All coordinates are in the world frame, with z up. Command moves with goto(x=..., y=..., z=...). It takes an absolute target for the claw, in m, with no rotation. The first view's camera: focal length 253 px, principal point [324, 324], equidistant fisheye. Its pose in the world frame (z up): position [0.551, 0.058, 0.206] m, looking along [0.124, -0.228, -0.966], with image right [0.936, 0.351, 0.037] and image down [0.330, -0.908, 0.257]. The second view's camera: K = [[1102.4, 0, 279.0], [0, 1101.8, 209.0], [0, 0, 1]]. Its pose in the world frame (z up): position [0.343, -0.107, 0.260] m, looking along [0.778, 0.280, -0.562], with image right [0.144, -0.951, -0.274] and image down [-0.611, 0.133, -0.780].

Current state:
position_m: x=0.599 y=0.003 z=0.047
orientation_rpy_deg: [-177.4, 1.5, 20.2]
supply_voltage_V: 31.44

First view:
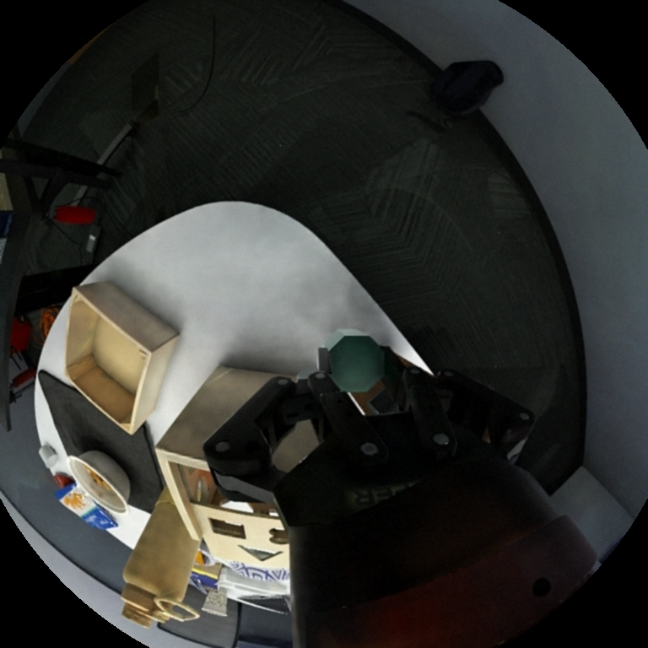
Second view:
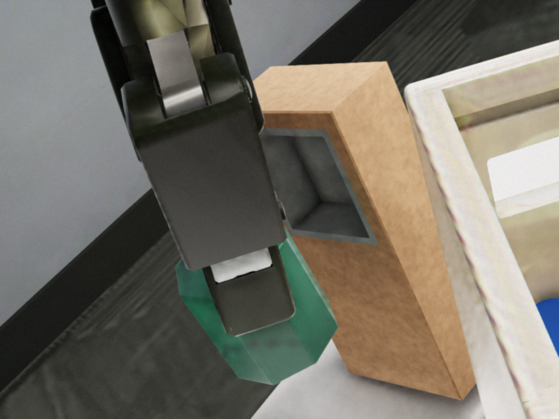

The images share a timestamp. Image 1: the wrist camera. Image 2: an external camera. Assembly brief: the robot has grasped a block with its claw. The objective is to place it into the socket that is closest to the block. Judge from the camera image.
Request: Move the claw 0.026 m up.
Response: goto(x=0.599, y=0.003, z=0.073)
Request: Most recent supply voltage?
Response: 31.44 V
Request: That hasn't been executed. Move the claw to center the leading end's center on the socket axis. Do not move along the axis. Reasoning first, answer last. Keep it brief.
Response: Now at x=0.599 y=0.003 z=0.047
Move by x=0.004 y=0.007 z=0.009
x: 0.599 + 0.004 = 0.603
y: 0.003 + 0.007 = 0.010
z: 0.047 + 0.009 = 0.056
So: goto(x=0.603, y=0.010, z=0.056)
